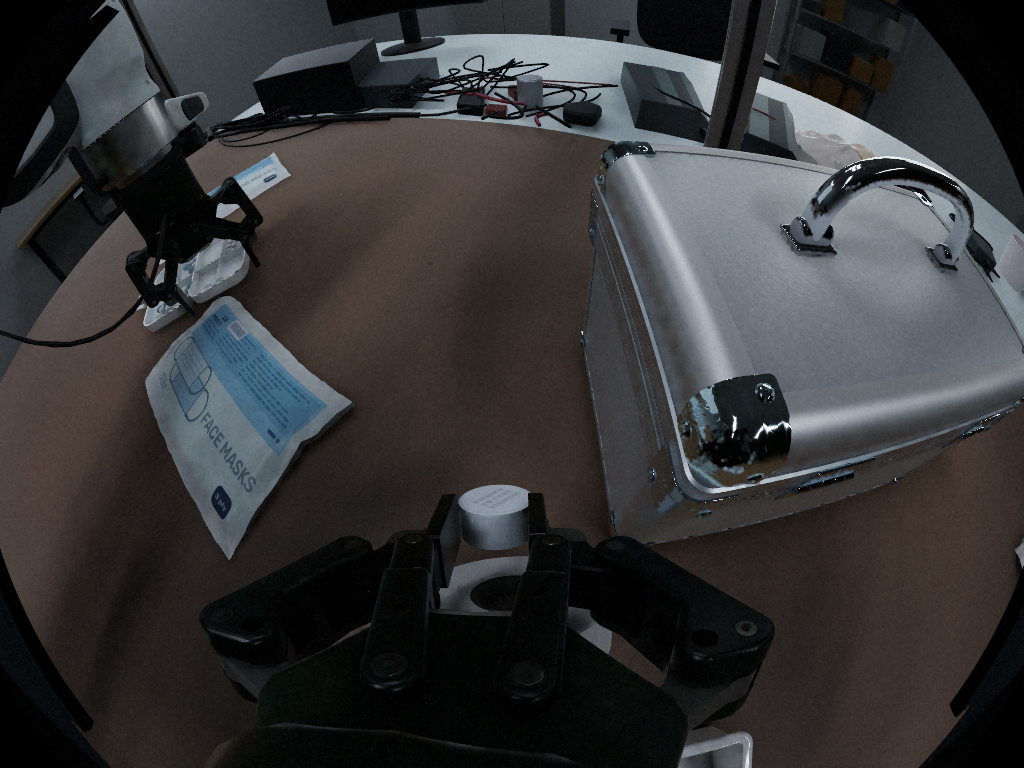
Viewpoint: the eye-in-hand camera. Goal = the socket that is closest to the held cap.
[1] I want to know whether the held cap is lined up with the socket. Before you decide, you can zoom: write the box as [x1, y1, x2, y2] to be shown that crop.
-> [410, 490, 590, 670]
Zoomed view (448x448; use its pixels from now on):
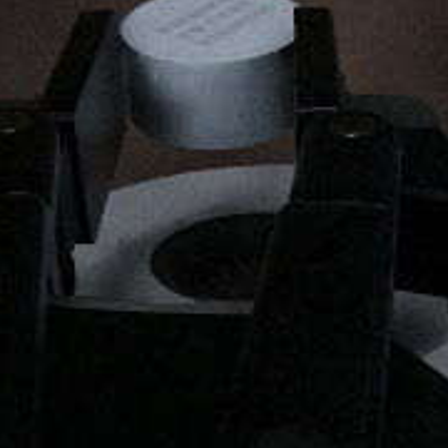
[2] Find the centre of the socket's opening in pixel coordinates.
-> (254, 255)
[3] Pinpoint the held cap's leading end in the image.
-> (219, 104)
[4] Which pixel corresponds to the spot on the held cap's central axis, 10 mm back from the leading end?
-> (215, 50)
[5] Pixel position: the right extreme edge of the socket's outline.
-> (347, 247)
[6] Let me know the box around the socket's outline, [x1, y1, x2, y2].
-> [161, 216, 348, 300]
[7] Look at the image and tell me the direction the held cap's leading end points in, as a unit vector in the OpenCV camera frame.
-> [0.05, 0.99, 0.13]
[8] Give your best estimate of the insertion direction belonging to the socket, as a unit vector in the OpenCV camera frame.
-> [0.06, 1.00, -0.03]
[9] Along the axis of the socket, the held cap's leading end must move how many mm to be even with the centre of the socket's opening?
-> 29 mm
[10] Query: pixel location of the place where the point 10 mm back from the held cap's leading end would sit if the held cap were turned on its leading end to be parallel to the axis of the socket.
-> (215, 47)
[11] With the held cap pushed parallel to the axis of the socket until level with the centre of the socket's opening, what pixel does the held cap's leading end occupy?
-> (230, 258)
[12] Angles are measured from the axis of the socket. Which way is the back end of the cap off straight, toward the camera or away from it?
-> Toward the camera, by 9°.
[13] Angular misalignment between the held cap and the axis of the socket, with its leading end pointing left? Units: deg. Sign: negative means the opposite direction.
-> 0
